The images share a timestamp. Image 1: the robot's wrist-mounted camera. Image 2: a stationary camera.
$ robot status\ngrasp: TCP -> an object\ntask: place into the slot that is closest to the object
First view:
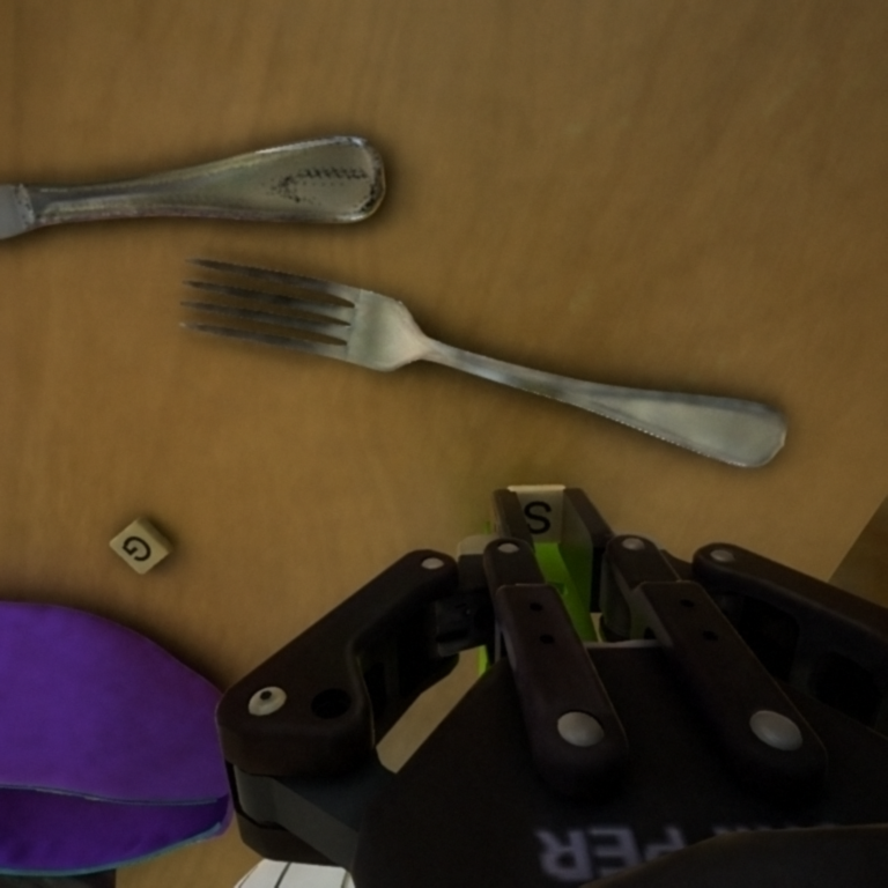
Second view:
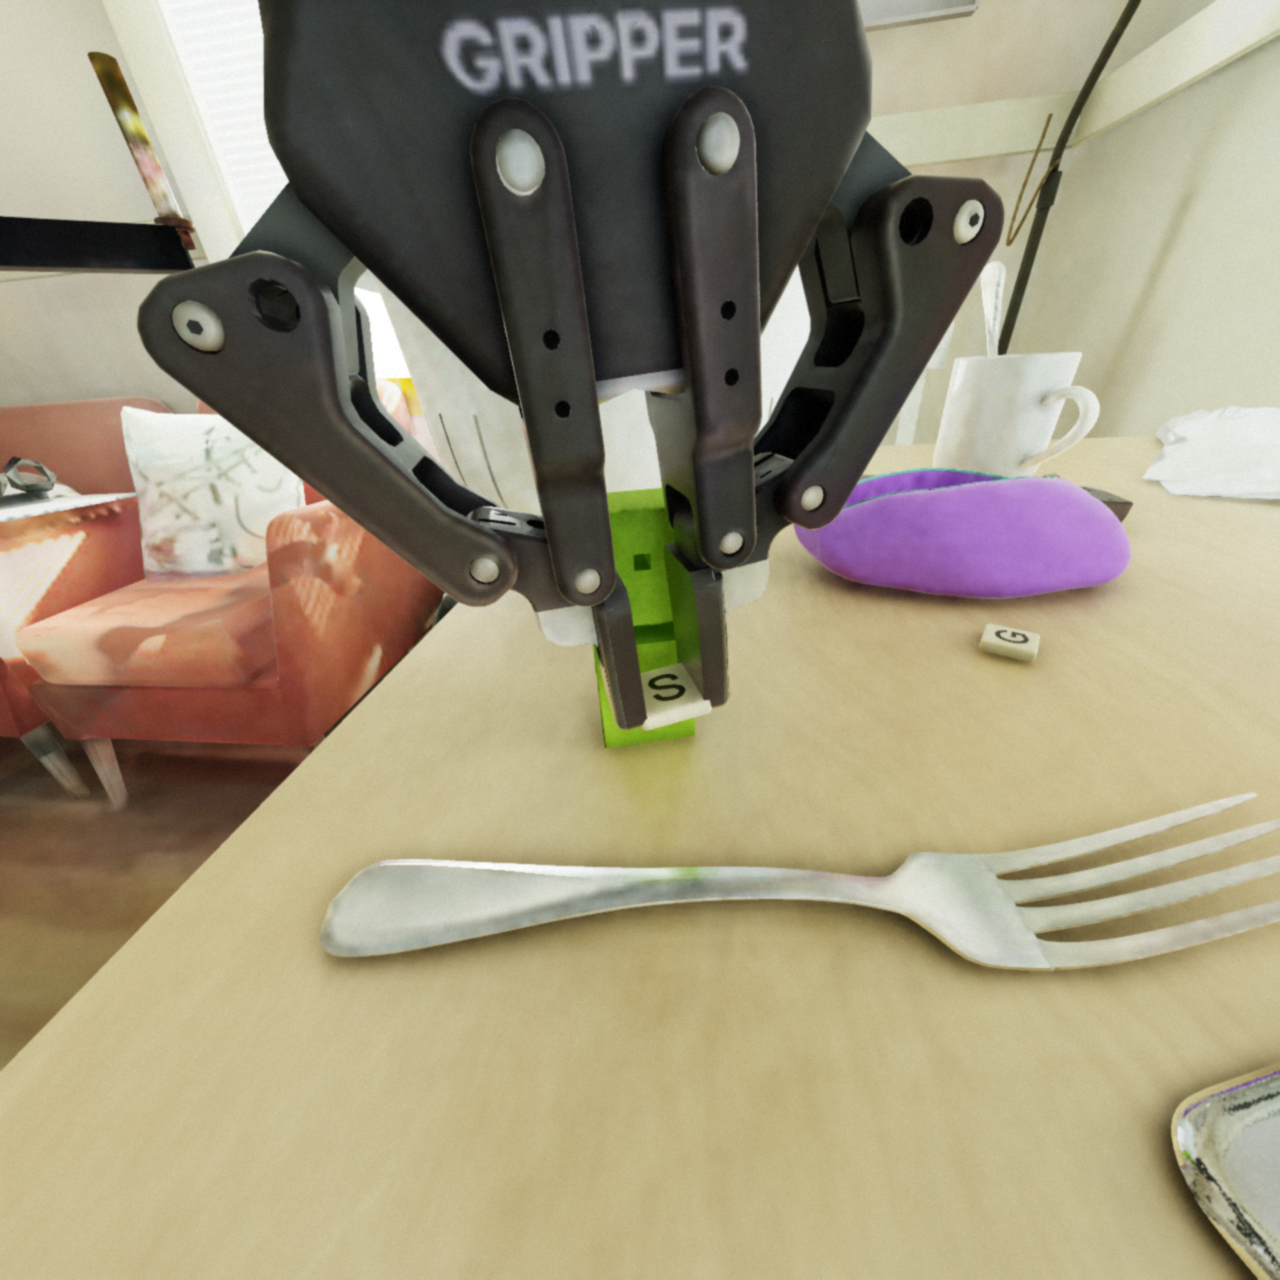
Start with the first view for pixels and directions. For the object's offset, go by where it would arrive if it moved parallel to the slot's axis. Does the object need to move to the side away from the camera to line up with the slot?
No
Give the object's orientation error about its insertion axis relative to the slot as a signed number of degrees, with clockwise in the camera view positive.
-6°
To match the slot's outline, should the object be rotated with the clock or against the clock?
with
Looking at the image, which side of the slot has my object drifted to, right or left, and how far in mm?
Left, 2 mm
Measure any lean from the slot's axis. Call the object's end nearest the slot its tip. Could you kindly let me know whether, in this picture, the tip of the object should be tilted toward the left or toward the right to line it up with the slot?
The tip should be tilted toward the left.
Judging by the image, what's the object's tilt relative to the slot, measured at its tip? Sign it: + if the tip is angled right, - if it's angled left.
5°
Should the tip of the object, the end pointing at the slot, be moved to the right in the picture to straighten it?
No
